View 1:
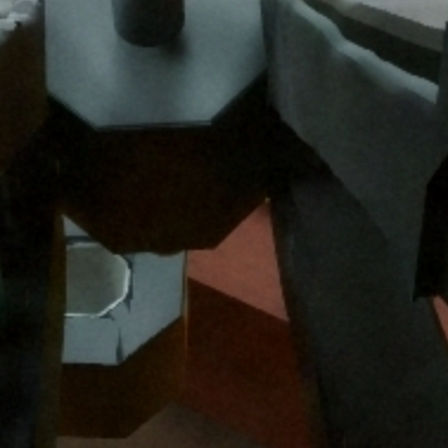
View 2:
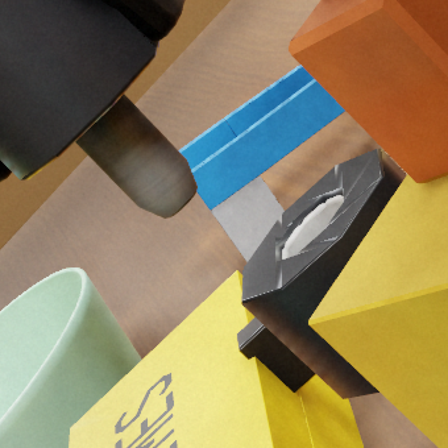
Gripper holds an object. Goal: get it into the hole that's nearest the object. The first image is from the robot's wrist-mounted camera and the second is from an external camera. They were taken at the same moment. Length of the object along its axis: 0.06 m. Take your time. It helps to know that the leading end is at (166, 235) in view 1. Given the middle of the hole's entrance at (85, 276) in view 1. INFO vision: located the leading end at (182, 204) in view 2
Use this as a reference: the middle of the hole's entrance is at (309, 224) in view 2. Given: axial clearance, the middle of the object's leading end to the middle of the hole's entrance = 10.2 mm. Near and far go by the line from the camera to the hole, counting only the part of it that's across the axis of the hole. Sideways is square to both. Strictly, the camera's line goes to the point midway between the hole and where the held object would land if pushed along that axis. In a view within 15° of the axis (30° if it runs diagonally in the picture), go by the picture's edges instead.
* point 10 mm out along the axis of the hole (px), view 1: (76, 218)
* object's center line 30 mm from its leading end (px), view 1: (149, 19)
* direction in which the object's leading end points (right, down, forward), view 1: [0.01, 0.54, 0.84]
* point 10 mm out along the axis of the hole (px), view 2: (242, 157)
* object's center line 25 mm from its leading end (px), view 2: (9, 24)
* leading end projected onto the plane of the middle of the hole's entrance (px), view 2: (250, 269)
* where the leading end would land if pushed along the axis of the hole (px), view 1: (169, 294)
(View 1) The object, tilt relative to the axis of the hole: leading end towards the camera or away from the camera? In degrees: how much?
away, 4°
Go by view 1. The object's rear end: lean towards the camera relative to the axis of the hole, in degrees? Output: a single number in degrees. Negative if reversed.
4
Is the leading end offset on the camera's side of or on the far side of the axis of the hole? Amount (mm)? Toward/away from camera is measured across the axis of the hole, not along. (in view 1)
camera's side, 3.0 mm
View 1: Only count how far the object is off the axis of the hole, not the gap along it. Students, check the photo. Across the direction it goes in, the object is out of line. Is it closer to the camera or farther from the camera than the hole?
Closer
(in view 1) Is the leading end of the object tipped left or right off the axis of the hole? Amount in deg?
right, 1°
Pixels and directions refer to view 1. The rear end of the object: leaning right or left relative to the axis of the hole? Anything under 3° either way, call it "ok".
ok
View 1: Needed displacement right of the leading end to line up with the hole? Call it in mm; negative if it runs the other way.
-8.1
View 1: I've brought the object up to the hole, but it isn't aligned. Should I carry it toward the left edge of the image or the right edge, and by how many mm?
The left edge, 8.1 mm
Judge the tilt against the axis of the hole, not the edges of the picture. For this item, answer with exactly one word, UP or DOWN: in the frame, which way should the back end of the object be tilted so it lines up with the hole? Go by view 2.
DOWN
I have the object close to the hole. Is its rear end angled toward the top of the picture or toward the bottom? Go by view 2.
Top
